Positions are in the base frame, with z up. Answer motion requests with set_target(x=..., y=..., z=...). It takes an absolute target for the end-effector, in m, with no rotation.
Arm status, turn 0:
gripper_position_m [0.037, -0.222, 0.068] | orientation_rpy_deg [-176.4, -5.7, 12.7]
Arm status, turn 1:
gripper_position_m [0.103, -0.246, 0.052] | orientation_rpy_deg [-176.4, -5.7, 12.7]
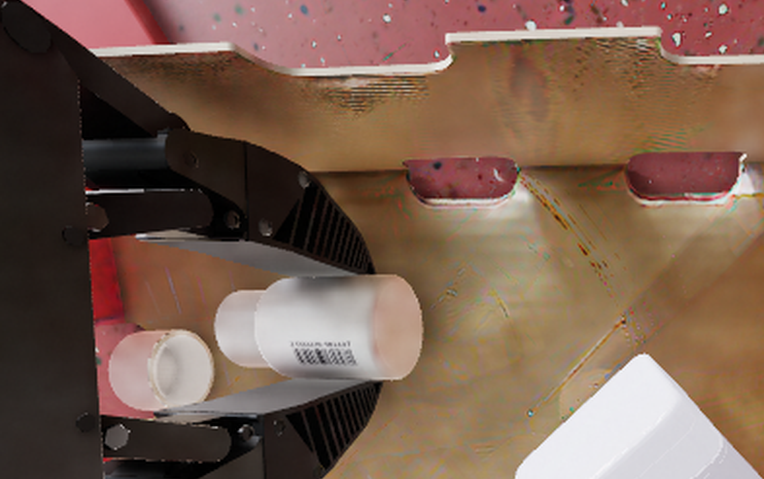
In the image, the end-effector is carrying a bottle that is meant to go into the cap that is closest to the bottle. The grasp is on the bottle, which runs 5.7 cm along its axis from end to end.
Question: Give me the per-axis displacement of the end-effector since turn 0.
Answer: [0.066, -0.024, -0.016]

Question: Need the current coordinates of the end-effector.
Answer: [0.103, -0.246, 0.052]
